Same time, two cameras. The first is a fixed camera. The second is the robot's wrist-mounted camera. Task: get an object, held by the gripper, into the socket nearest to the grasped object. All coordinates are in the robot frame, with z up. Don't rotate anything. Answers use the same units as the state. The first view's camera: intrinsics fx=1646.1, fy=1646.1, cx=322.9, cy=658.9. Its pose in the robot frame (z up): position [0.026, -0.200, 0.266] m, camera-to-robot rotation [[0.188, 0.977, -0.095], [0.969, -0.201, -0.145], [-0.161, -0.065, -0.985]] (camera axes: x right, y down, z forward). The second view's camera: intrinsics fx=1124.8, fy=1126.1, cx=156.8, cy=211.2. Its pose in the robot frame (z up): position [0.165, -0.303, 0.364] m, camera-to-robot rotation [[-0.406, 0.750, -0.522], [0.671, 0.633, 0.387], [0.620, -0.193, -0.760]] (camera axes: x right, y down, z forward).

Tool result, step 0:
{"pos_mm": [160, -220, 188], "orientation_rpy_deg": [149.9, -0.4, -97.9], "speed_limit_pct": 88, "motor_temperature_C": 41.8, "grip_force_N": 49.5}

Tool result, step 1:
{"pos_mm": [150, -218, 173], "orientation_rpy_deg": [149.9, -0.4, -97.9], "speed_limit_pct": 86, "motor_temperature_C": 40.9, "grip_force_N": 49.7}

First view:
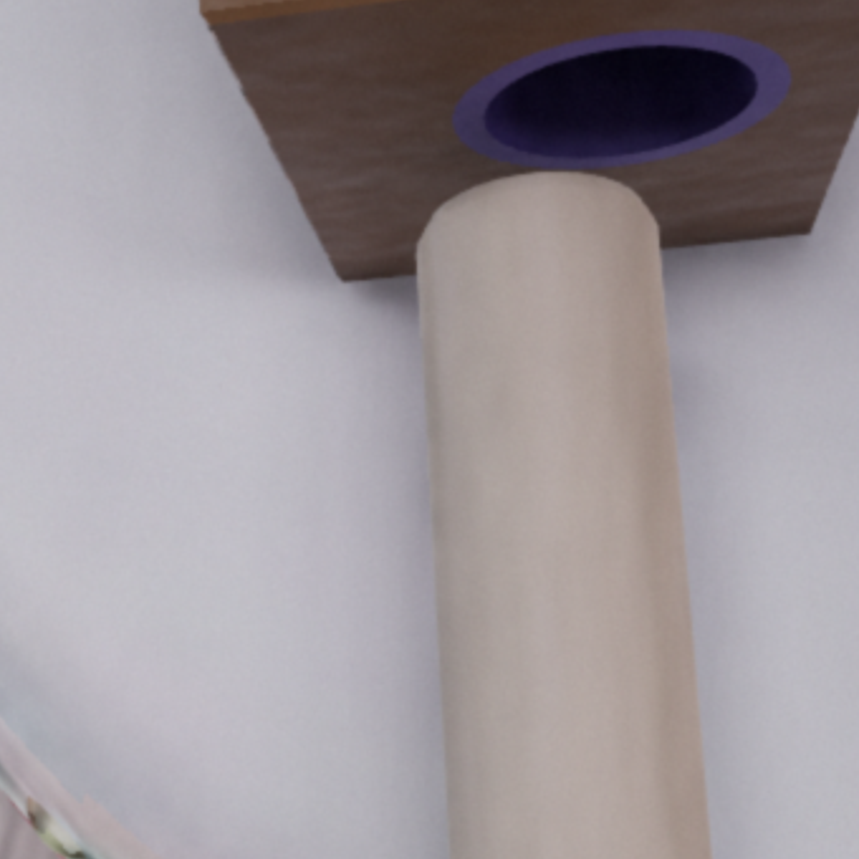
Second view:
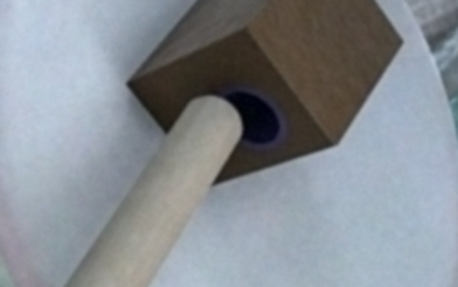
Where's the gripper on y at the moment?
-218 mm
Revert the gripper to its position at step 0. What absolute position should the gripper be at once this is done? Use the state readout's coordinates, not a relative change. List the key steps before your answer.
Now at [150, -218, 173]
Move by [10, -2, 15]
x: 150 + 10 = 160
y: -218 - 2 = -220
z: 173 + 15 = 188
Answer: [160, -220, 188]
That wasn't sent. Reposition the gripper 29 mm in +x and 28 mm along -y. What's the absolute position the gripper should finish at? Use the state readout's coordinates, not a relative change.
[179, -246, 173]
